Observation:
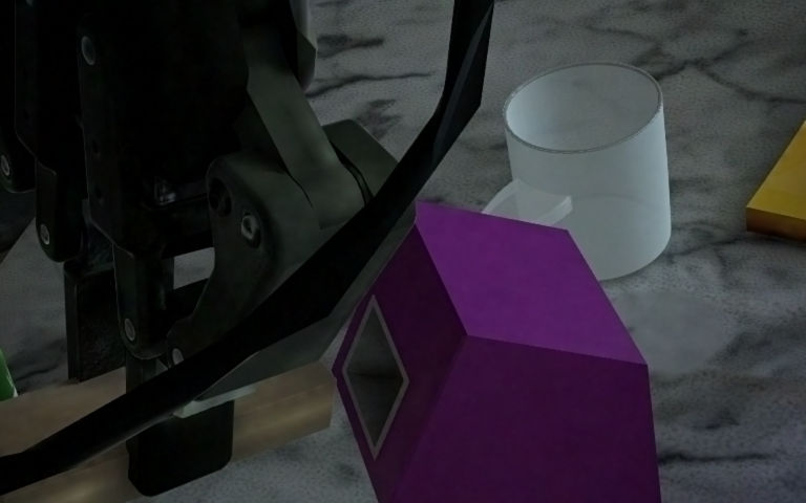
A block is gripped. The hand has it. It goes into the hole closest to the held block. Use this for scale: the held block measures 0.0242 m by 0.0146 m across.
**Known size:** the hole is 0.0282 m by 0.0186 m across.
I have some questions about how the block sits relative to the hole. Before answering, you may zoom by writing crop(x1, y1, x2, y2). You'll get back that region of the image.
crop(200, 280, 420, 500)
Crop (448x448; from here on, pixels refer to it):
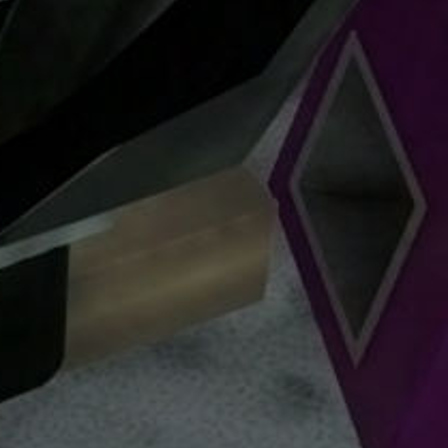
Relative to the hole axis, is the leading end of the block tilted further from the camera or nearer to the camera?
Further
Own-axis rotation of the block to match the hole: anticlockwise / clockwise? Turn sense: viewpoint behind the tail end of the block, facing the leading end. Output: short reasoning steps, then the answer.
Across its leading end, its midline runs from (158, 108) to (273, 252)
Matched to the hole, that would run from (157, 116) to (274, 245)
So it's rolled about 5° clockwise
Answer: Anticlockwise
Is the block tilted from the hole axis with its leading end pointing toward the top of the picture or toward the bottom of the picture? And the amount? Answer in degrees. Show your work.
Leading end at (215, 179)
10 mm back along its center line: (133, 207)
If it were straight, that would be at (126, 166)
The difference has a component of 40.3 px toward the bottom of the picture
At about 9.51 px/mm, that's 40.3 / 9.51 = 4.2 mm
Its tail end leans asin(4.2 / 10) = 25° that way, so its leading end points toward the top of the picture
Answer: 25 degrees up
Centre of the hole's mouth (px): (354, 194)
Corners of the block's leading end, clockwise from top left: (164, 59), (281, 203), (266, 301), (152, 156)
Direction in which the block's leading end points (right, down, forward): [0.83, -0.27, 0.48]
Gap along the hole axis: 16.3 mm
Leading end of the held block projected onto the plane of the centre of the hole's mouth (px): (355, 200)
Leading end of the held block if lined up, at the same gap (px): (214, 173)
